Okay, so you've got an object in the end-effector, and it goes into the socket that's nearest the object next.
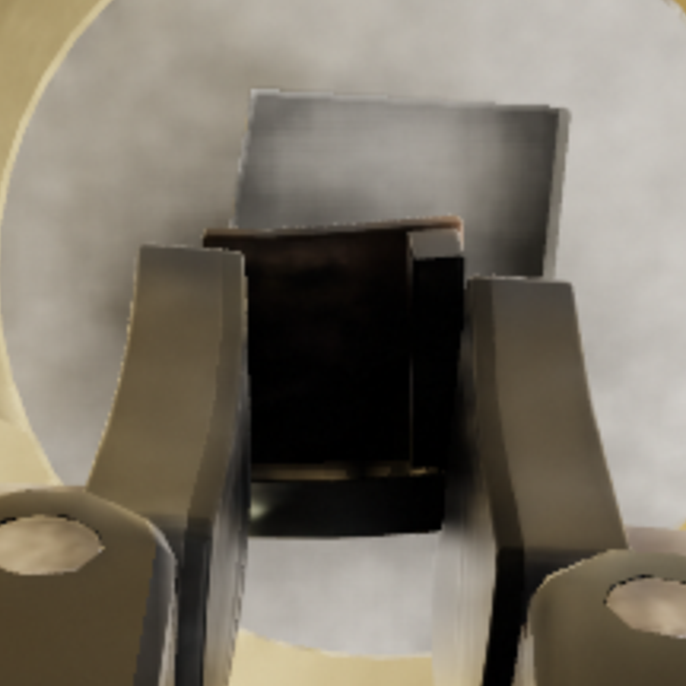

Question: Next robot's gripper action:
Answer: Tilt the object's back end 12° up in the image, pivoting on its leading end. Roll it 6° clockwise, as seen from its back end. Move the object 4 mm right and 5 mm up in the image. Then guide it straight in.
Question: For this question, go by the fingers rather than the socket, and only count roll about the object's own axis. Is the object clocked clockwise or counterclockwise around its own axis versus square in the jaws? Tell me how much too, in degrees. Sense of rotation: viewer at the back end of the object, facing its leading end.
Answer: 5° counterclockwise
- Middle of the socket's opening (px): (389, 284)
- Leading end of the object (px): (331, 364)
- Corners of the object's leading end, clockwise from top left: (194, 220), (461, 213), (461, 499), (209, 507)
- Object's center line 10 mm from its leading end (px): (334, 427)
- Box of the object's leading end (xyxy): [194, 213, 461, 507]
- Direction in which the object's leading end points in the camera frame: [-0.05, -0.40, 0.92]
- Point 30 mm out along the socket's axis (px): (407, 367)
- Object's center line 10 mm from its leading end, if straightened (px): (332, 394)
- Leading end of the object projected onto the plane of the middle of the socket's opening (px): (331, 351)
